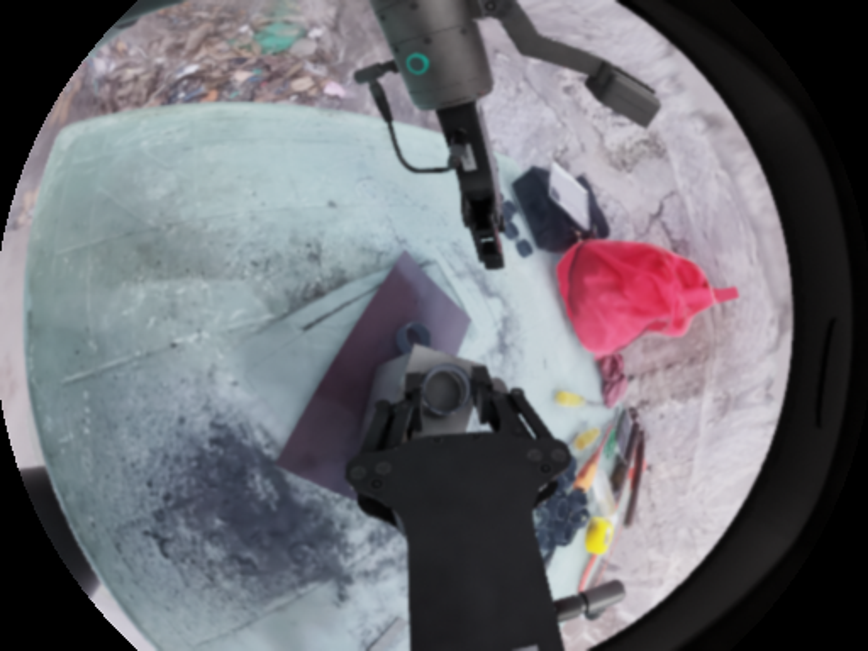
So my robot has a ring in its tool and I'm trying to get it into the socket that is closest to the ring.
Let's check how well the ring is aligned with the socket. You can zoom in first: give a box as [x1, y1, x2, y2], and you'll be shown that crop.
[350, 310, 520, 480]
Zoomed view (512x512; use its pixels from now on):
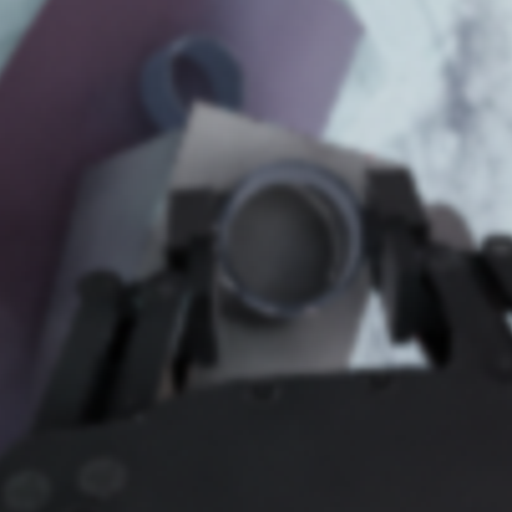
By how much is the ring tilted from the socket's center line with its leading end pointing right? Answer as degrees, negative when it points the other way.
1
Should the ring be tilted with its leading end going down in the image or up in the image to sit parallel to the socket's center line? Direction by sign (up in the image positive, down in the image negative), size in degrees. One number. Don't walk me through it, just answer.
0
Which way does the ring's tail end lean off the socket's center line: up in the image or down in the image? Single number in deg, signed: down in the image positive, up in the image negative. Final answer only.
0
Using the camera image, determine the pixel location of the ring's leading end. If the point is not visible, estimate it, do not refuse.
[289, 244]
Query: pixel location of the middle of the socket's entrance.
[260, 248]
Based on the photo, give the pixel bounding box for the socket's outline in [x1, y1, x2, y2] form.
[182, 171, 338, 326]
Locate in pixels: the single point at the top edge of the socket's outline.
[260, 171]
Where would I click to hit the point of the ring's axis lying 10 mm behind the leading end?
[291, 238]
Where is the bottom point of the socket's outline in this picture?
[260, 327]
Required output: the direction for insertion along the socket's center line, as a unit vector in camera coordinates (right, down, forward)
[-0.01, 0.33, 0.94]
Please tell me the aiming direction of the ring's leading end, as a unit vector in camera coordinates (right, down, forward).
[0.00, 0.33, 0.94]
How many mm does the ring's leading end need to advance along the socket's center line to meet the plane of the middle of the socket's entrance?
Can't tell exactly when looking along the axis: roughly 0 to 13 mm. A side view would settle it.
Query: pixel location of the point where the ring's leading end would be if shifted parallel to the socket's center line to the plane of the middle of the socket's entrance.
[289, 244]
